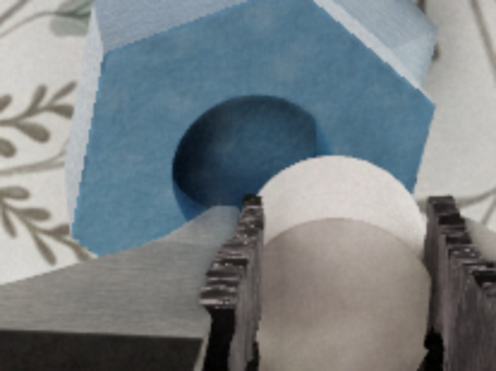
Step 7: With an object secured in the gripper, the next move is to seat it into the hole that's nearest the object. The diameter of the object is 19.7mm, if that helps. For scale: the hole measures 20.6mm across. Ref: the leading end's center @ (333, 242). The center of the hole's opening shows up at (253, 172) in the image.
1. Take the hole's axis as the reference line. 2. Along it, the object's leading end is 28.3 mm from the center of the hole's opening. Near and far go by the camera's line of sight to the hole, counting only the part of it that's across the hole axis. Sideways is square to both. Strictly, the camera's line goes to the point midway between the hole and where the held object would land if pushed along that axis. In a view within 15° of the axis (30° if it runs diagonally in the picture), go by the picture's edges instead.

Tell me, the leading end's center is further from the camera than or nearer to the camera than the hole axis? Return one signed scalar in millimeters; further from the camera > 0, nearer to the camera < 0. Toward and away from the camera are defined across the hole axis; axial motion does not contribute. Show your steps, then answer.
Leading end at (333, 242), hole at (253, 172)
Gap along the axis ≈ 28.3 mm
Pushed straight in, it lands at (290, 155)
Its miss has a component of 0.3 px nearer to the camera
Scale that way ≈ 7.39 px/mm
Offset = 0.3 / 7.39 = 0.0 mm
=> 0.0

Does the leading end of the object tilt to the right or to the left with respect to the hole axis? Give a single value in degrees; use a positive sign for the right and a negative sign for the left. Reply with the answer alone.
8

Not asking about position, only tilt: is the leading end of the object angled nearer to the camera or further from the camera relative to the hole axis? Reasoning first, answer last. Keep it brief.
Leading end at (333, 242)
20 mm back along its center line: (335, 311)
If it were straight, that would be at (372, 322)
The difference has a component of 22.9 px nearer to the camera
At about 9.18 px/mm, that's 22.9 / 9.18 = 2.5 mm
Its tail end leans asin(2.5 / 20) = 7° that way, so its leading end points further from the camera
=> Further

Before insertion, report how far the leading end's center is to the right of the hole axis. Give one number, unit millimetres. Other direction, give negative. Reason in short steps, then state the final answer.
Leading end at (333, 242), hole at (253, 172)
Gap along the axis ≈ 28.3 mm
Pushed straight in, it lands at (290, 155)
Its miss has a component of 40.8 px to the right
Scale that way ≈ 7.99 px/mm
Offset = 40.8 / 7.99 = 5.1 mm
=> 5.1
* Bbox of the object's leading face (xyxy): [242, 155, 425, 326]
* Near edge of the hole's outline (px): (220, 102)
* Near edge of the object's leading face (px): (298, 162)
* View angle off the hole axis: 22 deg
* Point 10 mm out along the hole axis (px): (265, 201)
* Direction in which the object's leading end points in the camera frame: [0.09, -0.30, 0.95]
